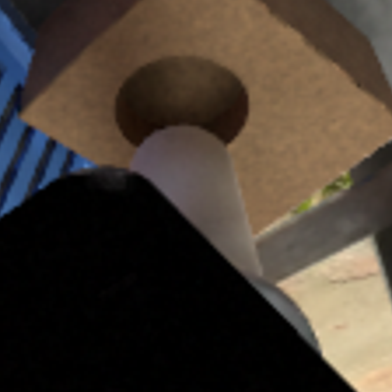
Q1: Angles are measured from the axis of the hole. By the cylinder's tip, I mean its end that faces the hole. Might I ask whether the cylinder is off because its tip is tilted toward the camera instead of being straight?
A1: No
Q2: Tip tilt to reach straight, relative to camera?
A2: 24° toward the camera.
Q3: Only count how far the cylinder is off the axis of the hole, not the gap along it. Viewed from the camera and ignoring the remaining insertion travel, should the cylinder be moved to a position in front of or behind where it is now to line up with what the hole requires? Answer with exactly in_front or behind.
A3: in_front
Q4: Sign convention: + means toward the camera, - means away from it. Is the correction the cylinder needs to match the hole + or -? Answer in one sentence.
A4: The correction is +.
